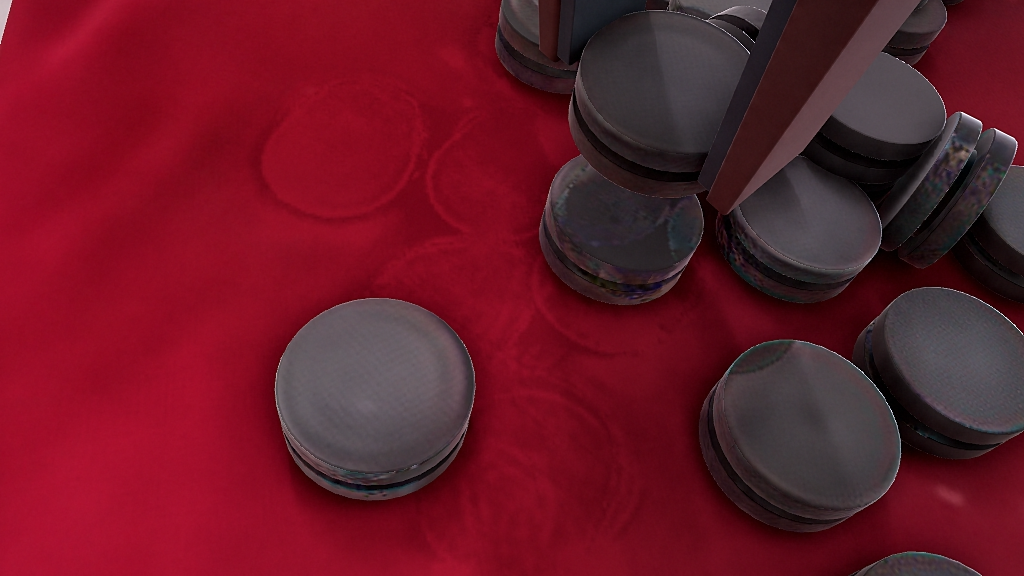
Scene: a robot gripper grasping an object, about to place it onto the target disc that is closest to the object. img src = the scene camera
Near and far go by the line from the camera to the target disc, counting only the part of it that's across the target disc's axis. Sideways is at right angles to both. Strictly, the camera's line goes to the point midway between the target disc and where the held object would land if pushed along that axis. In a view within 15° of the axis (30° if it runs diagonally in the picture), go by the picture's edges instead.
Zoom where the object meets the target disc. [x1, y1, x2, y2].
[440, 0, 780, 340]
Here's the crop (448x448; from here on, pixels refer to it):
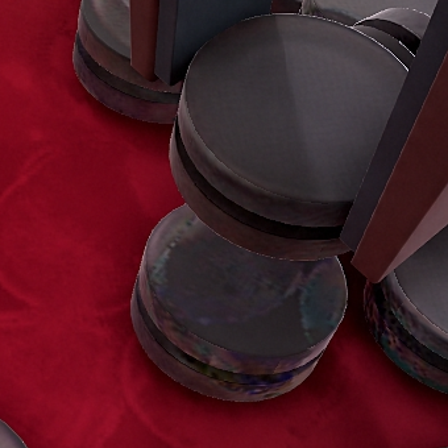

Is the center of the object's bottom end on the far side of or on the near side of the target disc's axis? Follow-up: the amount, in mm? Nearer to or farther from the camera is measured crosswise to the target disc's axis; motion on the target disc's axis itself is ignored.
2 mm to the far side

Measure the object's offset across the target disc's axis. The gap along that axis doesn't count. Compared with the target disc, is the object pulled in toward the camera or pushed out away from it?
Pushed out

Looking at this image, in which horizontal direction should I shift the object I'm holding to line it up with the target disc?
To the right.

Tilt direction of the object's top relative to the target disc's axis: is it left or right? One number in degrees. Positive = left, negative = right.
0

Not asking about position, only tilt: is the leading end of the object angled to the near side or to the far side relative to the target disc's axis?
Far side

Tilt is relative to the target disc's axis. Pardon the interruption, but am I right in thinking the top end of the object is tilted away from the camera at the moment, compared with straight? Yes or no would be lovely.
No

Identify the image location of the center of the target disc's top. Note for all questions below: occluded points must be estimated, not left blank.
(247, 270)

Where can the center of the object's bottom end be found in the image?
(282, 166)

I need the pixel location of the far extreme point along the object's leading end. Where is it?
(315, 88)

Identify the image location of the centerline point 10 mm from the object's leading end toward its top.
(302, 117)

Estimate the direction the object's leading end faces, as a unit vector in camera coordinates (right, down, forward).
[-0.09, 0.46, 0.88]

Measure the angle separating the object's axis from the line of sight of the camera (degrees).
42

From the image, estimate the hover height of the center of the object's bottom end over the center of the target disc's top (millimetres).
20

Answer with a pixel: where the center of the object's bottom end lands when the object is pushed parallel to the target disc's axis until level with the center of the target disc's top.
(244, 258)

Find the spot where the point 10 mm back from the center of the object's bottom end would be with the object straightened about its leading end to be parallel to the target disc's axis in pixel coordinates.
(305, 111)
